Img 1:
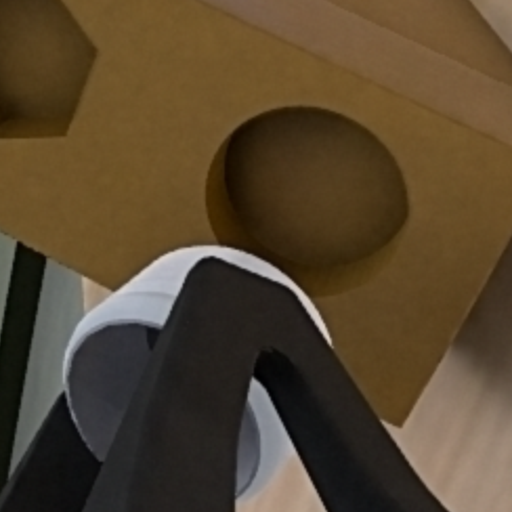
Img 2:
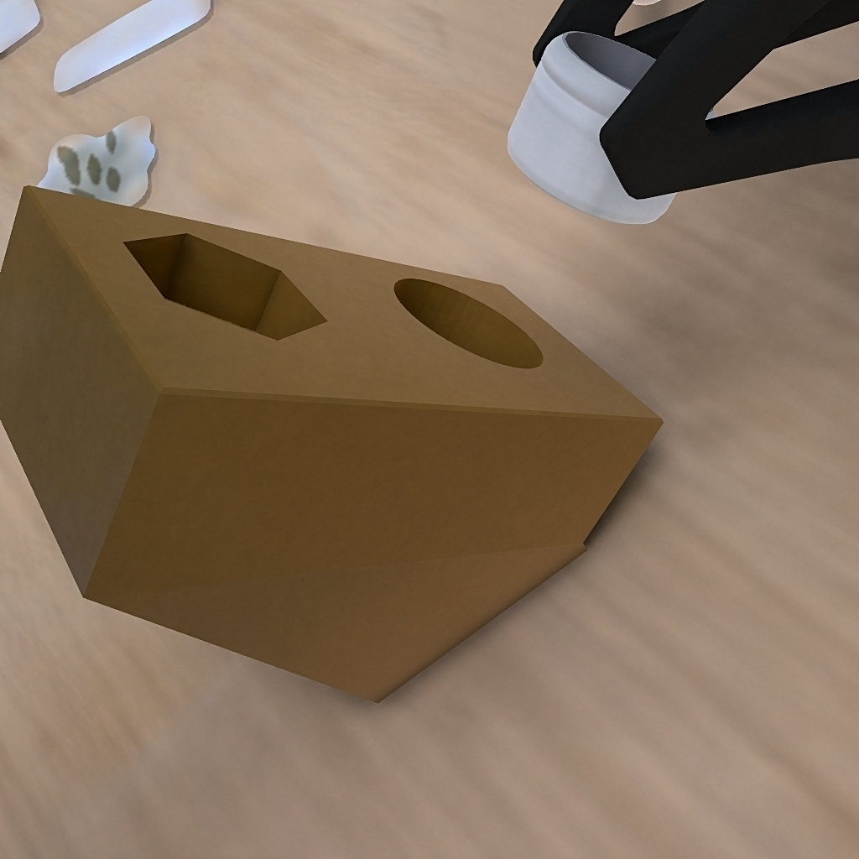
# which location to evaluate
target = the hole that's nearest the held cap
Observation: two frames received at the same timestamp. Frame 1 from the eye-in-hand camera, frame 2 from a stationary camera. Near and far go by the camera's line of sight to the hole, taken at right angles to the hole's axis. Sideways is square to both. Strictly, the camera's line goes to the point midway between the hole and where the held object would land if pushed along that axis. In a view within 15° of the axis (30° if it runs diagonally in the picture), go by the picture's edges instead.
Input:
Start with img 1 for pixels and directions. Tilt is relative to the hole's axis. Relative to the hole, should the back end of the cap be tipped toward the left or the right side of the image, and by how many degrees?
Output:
Toward the right side, 11 degrees

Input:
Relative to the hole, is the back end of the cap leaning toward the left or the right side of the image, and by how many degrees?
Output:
Toward the left side, 11 degrees

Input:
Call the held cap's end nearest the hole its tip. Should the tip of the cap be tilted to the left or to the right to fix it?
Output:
The tip should be tilted to the left.

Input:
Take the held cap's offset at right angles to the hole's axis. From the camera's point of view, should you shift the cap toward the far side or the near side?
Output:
The near side

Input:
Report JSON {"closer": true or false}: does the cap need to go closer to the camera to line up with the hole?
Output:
{"closer": true}

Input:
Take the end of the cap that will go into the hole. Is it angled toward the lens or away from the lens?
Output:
Toward the lens
